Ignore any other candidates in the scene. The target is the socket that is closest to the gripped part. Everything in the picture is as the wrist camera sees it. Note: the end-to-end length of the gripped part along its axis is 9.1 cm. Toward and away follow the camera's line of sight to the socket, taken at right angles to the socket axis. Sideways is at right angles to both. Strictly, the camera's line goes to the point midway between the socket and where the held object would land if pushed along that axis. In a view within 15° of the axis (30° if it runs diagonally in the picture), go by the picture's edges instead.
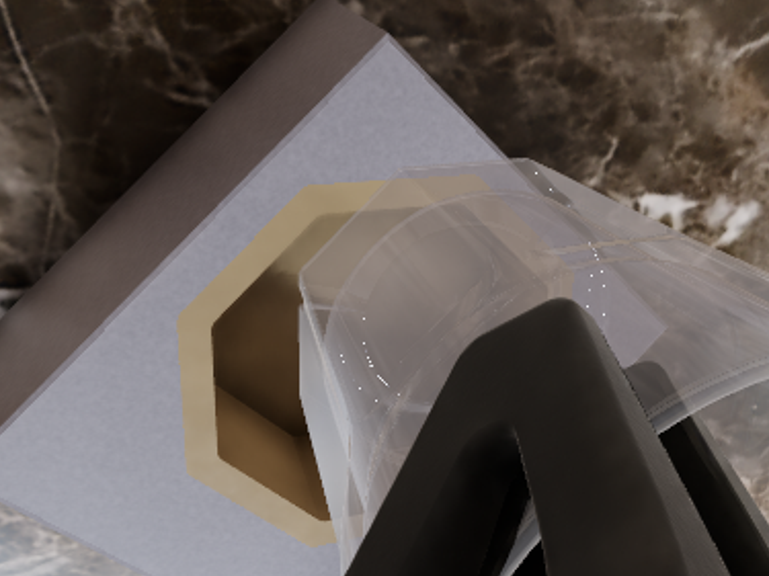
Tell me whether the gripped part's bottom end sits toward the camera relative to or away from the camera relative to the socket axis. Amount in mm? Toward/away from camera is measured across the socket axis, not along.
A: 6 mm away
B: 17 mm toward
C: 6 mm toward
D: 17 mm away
C
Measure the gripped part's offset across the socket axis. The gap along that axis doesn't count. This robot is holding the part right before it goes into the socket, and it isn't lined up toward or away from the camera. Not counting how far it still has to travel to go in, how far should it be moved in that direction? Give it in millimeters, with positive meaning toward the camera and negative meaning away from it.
-6 mm
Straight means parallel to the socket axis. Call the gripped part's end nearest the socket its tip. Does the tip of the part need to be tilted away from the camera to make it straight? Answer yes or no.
yes
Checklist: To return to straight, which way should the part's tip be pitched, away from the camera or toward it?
The tip should be pitched 3° away from the camera.
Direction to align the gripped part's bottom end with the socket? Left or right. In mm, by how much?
17 mm left
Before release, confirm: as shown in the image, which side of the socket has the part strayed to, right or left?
Right
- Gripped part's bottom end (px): (454, 309)
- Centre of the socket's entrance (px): (390, 367)
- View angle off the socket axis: 33°
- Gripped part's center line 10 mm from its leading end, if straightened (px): (472, 331)
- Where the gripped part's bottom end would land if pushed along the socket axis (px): (446, 298)
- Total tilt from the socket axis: 3°
